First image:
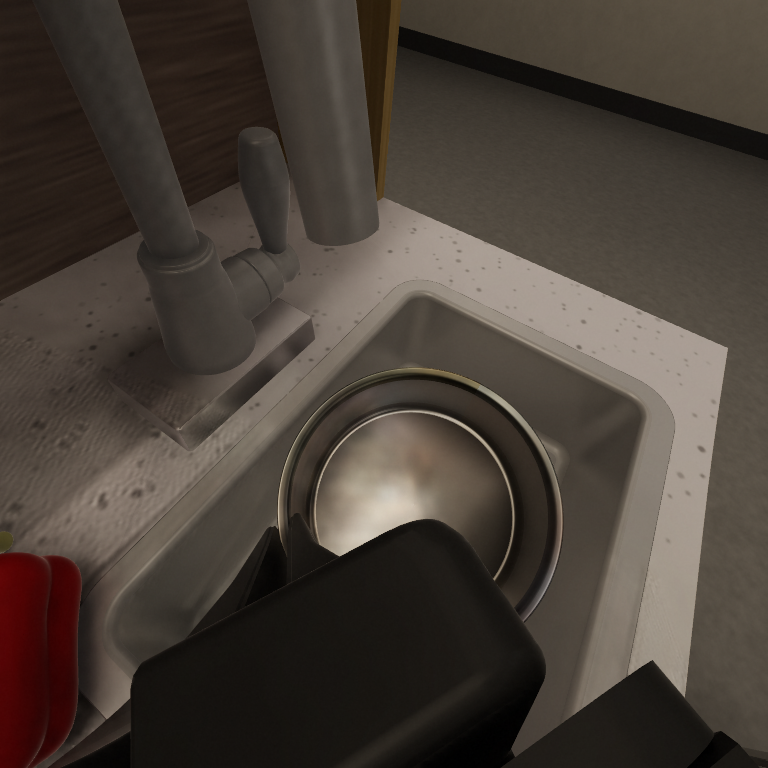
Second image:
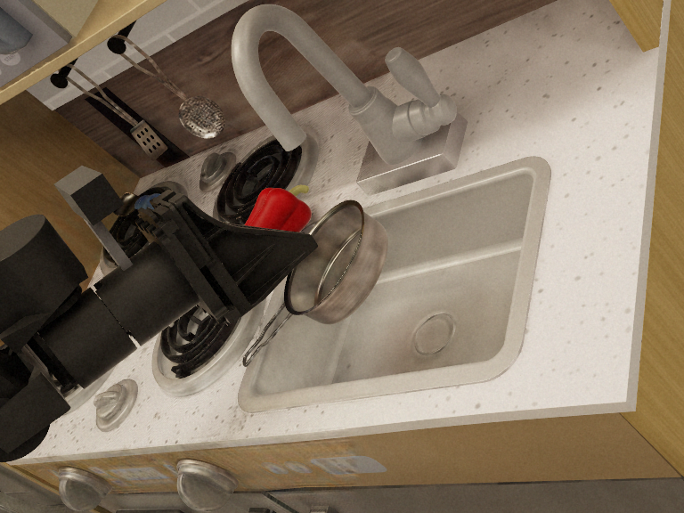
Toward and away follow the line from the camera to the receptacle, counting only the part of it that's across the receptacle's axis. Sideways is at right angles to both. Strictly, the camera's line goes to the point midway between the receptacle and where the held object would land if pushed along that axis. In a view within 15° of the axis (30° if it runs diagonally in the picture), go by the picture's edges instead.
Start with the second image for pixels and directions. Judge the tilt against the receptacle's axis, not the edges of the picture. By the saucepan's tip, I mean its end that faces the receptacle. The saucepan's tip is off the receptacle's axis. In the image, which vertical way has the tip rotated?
Up

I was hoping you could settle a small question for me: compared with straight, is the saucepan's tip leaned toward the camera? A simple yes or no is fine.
Yes

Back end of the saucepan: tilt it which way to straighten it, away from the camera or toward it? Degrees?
Toward the camera, 8°

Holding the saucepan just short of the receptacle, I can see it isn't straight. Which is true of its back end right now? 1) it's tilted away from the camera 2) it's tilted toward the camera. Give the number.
1

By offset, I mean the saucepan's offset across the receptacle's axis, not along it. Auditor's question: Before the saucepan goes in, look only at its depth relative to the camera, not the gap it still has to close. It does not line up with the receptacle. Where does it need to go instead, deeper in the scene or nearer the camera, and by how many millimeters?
Nearer the camera, 17.4 mm
